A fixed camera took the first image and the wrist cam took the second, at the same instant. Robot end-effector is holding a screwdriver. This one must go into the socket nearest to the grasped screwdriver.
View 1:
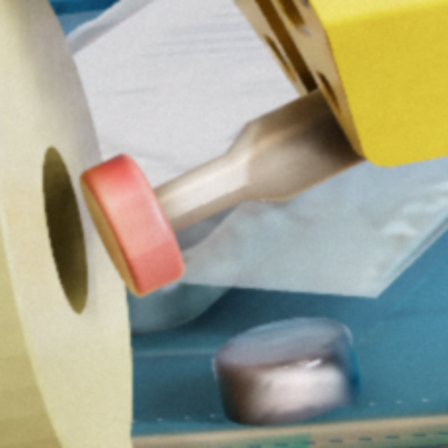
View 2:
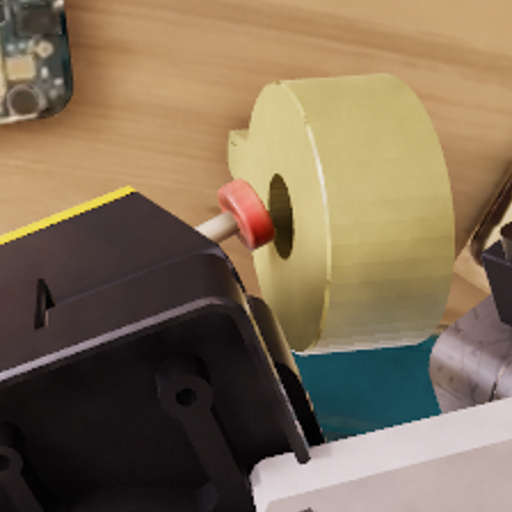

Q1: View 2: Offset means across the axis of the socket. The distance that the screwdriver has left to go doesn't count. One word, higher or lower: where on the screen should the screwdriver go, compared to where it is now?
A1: lower
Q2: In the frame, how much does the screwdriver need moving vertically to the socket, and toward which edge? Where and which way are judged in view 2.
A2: 2.4 mm, toward the bottom edge
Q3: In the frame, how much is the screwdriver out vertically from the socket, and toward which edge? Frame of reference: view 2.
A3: 2.4 mm, toward the top edge
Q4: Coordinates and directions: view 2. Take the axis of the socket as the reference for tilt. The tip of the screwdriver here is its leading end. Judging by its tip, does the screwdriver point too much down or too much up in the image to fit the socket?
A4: up
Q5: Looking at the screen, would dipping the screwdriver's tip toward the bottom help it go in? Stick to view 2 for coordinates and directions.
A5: Yes
